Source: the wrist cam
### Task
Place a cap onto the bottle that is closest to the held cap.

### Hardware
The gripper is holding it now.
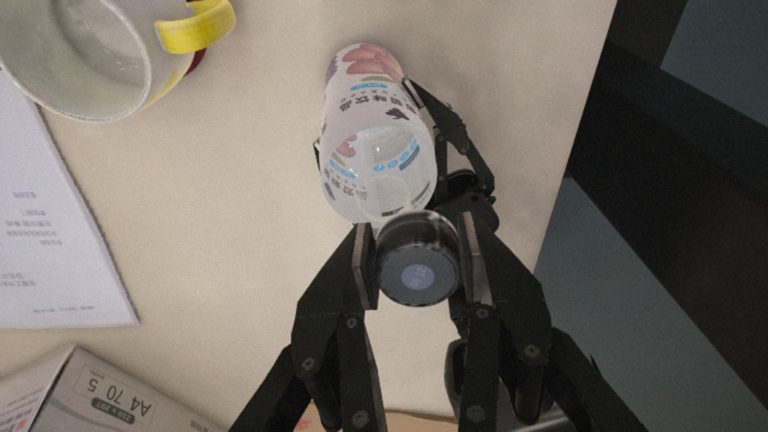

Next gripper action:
Swing the cap's back end 7 degrees right and 8 degrees farther from the camera, pivoting on its leading end. Shift the cap 10 mm left and 15 mm farther from the camera. Then slide it straight on.
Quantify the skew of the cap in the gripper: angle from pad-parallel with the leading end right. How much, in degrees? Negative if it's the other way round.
-1
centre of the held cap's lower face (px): (417, 243)
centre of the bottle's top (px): (387, 221)
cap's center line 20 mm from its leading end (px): (418, 277)
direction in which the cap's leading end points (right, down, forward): [0.05, -0.53, 0.85]
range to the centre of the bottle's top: 20.0 cm
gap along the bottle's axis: 35 mm
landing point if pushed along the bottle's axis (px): (404, 192)
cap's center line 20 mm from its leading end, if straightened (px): (426, 281)
